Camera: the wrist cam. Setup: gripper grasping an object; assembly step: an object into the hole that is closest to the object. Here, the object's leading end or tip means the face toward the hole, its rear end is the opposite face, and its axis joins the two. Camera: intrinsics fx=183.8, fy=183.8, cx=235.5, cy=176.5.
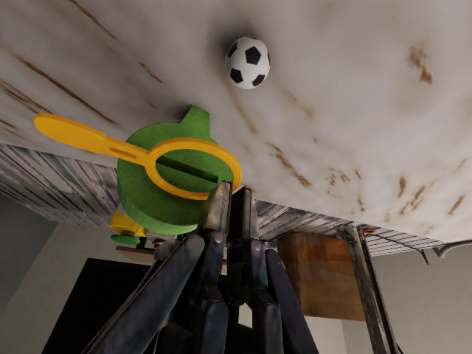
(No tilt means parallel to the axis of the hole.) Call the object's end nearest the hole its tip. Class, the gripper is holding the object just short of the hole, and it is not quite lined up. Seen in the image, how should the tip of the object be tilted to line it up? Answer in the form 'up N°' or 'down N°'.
up 5°

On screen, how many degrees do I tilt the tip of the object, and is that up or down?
5°, up

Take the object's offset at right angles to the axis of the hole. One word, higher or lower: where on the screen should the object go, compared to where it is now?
higher
